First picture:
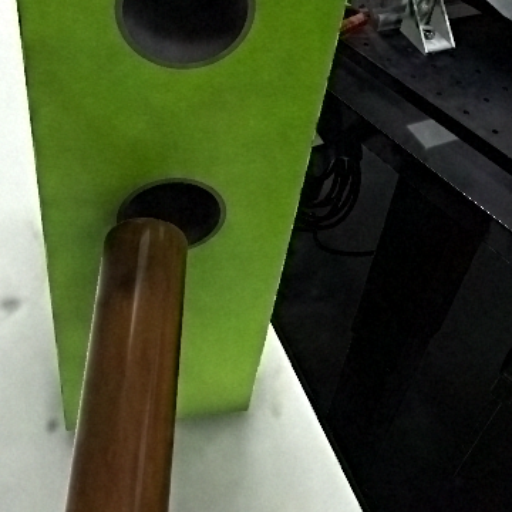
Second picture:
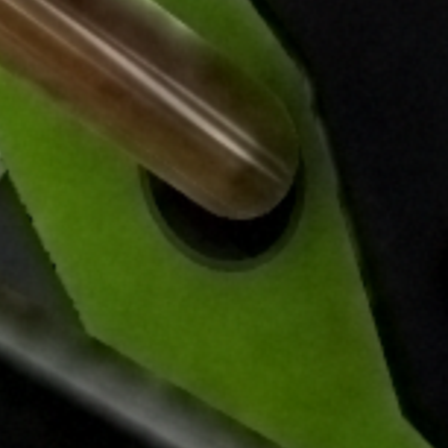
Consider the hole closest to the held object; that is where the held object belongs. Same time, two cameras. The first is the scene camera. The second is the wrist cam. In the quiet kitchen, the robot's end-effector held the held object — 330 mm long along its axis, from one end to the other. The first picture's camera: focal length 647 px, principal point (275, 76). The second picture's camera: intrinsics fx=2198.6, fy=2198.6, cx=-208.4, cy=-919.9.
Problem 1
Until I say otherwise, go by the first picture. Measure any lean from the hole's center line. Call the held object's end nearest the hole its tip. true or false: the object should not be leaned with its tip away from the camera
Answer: false
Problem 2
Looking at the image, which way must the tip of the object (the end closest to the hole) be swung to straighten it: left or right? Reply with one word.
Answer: left
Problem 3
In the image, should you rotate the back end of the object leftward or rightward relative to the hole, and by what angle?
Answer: Rightward, 7°
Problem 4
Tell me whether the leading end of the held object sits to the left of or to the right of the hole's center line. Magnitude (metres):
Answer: 0.0050 m left
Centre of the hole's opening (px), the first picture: (172, 217)
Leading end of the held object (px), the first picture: (147, 233)
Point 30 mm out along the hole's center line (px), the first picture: (181, 356)
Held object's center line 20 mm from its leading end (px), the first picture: (136, 335)
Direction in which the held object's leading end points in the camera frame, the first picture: [-0.04, -0.73, 0.68]
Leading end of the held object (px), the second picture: (241, 151)
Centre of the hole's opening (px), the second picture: (220, 170)
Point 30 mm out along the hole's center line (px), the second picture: (123, 159)
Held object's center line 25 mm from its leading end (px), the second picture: (164, 94)
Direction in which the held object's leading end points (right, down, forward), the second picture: [0.50, 0.58, 0.64]
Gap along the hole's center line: 0.0044 m
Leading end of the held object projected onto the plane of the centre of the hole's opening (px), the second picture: (254, 153)
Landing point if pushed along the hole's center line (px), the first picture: (147, 216)
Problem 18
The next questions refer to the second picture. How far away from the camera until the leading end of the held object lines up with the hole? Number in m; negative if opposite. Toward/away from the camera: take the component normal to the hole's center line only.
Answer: 0.0046
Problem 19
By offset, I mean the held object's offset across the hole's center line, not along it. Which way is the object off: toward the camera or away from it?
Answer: Toward the camera, 4.6 mm.
